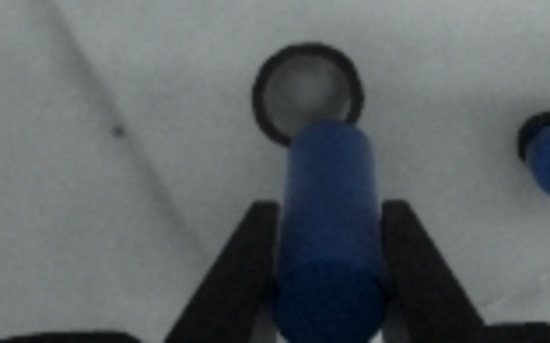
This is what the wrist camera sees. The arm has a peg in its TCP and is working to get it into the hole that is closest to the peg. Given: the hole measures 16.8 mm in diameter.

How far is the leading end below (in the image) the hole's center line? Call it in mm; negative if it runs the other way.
8.7

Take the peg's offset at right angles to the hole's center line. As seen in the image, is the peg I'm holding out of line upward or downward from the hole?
downward

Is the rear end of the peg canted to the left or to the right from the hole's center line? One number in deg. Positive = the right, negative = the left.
-1

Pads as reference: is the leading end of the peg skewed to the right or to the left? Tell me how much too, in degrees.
0 deg

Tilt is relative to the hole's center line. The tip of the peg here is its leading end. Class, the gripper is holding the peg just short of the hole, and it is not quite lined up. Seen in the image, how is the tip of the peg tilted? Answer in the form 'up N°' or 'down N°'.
up 11°

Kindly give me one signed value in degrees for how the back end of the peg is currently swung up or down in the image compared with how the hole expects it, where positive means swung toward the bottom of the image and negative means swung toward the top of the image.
+11°
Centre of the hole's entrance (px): (307, 98)
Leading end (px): (330, 158)
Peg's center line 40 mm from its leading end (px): (330, 271)
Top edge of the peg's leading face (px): (330, 118)
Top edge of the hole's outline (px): (307, 54)
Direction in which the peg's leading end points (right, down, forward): [-0.09, -0.30, 0.95]

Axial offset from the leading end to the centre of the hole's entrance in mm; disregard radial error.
Can't tell exactly when looking along the axis: probably 0 to 19 mm. A side view would help.
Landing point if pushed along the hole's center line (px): (329, 141)
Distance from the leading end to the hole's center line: 9.6 mm
